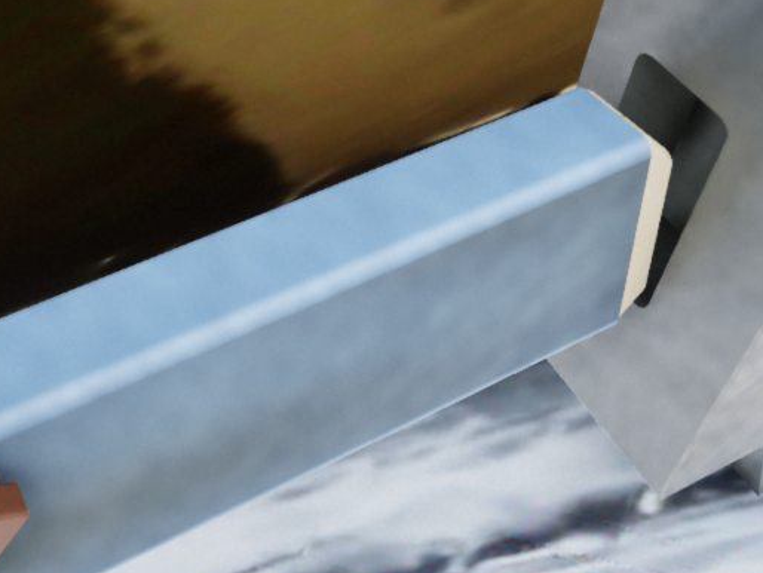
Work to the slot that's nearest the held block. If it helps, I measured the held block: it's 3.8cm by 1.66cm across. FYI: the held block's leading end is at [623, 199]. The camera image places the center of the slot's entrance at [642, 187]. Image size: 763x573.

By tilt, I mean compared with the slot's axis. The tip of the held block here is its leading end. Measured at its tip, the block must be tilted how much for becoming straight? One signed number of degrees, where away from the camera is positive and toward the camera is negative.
+4.2°
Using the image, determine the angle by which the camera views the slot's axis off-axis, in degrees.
51.9°
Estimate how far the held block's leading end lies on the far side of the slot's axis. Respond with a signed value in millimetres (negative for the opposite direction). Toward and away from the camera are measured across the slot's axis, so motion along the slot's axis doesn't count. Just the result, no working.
+2.0
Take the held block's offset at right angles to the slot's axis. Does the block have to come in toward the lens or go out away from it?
in
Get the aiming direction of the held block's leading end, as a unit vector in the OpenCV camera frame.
[0.88, -0.36, 0.31]
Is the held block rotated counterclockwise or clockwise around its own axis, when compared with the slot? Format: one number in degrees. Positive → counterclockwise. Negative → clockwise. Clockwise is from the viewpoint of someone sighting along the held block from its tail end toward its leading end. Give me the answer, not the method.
+6.6
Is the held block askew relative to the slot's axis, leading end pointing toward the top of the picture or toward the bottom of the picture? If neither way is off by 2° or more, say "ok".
up
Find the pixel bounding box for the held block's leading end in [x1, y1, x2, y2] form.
[580, 89, 675, 301]
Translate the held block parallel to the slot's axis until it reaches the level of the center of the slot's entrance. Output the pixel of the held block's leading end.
[635, 194]
